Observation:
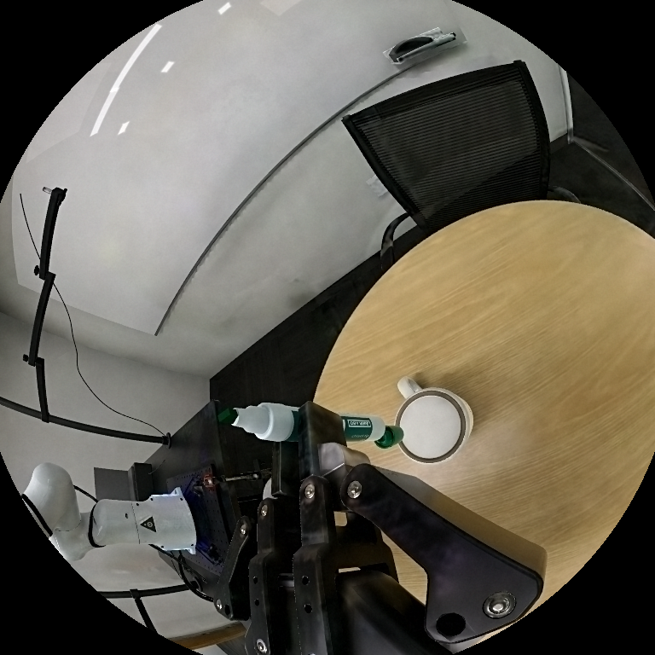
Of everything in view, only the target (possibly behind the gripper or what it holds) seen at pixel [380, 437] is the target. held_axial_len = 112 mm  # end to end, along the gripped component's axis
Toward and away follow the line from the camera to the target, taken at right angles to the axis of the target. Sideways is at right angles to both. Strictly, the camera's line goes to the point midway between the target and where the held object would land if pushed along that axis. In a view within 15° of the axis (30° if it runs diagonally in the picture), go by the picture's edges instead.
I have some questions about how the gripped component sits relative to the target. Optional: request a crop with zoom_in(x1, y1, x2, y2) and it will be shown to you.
zoom_in(320, 370, 420, 470)
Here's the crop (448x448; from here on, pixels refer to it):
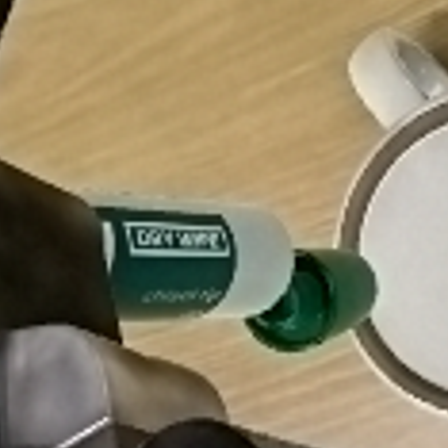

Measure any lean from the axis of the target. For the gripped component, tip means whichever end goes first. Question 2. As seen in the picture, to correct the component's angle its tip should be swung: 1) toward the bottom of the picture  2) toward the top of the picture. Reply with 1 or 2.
2

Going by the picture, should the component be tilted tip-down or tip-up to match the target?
tip-up

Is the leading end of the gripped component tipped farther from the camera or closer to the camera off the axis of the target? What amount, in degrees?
1 degree closer

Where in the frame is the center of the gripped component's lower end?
[244, 259]

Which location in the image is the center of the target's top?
[274, 304]

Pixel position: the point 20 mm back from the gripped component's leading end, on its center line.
[174, 259]

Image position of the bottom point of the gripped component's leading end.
[250, 316]

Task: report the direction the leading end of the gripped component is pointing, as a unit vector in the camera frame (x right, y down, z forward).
[0.65, 0.34, 0.68]

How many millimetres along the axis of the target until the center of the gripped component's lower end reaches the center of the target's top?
13.9 mm

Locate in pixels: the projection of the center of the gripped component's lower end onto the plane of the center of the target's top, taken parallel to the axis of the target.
[283, 254]

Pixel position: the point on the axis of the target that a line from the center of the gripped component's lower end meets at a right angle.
[234, 312]

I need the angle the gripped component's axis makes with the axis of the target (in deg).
4
